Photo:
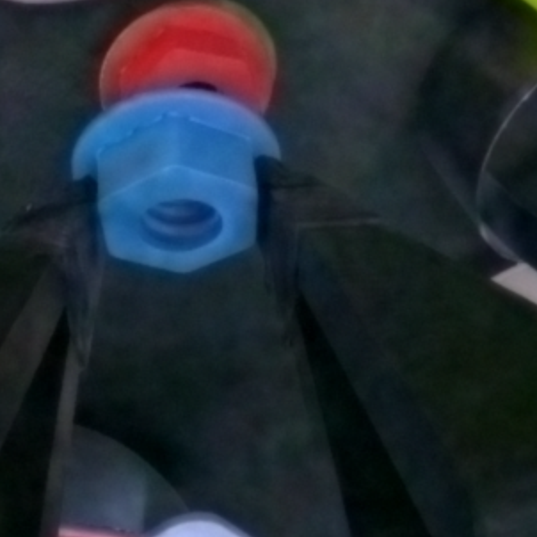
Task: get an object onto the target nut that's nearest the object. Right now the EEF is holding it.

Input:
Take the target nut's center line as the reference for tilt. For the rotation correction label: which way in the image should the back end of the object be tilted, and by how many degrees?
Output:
Right, 6°
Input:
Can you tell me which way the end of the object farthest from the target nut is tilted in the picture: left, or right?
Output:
Left
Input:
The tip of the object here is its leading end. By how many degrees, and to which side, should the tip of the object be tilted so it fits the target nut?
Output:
6° to the left
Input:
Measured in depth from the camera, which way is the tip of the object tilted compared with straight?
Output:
Toward the camera
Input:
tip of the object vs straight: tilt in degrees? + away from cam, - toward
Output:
-14°
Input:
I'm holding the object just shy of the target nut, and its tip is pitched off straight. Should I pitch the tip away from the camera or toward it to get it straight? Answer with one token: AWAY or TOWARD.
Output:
AWAY
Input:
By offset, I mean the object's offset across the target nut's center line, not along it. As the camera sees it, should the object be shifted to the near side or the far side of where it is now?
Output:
the near side
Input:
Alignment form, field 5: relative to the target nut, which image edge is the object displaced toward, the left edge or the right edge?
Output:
Left edge
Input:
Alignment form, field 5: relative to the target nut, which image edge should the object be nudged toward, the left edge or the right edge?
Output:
Right edge
